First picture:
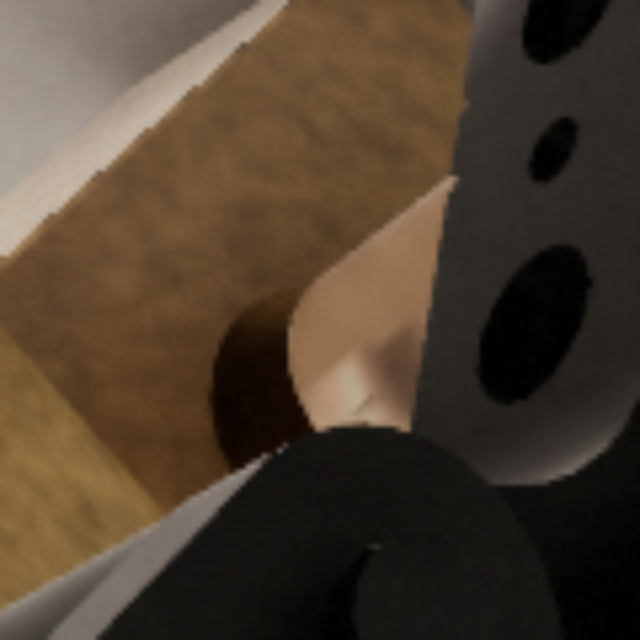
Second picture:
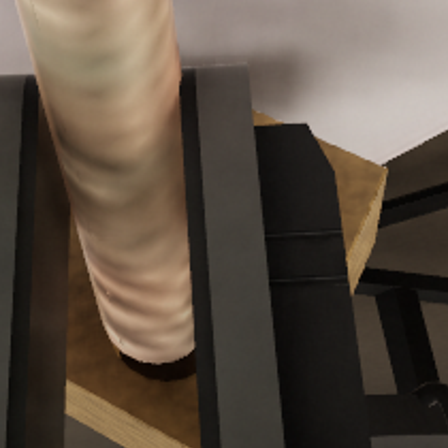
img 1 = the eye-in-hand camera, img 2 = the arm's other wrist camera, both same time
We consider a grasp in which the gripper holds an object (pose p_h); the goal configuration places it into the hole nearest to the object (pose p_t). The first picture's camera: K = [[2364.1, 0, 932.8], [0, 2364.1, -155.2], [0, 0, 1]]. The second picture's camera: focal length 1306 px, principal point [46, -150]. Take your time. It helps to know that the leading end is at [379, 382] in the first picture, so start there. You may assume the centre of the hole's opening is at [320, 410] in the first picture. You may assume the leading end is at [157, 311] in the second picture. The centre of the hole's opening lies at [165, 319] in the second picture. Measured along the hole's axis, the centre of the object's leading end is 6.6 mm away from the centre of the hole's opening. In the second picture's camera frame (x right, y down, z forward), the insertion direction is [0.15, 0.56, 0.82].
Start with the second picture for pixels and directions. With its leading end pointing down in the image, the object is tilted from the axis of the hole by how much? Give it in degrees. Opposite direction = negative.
9

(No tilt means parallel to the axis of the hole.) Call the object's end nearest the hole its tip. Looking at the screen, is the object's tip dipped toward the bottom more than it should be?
Yes

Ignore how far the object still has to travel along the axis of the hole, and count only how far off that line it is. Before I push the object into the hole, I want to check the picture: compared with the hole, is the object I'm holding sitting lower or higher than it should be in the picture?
lower

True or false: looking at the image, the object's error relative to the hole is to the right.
False
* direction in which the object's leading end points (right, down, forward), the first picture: [-0.73, 0.55, 0.40]
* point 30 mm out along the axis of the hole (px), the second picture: [145, 247]
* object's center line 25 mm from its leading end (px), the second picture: [137, 213]
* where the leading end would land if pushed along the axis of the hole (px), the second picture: [161, 325]
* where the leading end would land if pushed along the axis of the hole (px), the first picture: [310, 417]

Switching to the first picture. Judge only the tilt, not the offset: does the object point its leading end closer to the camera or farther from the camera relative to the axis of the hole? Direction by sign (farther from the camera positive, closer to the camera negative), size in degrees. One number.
-6

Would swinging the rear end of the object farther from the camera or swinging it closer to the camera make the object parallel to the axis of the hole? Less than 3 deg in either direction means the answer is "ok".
closer
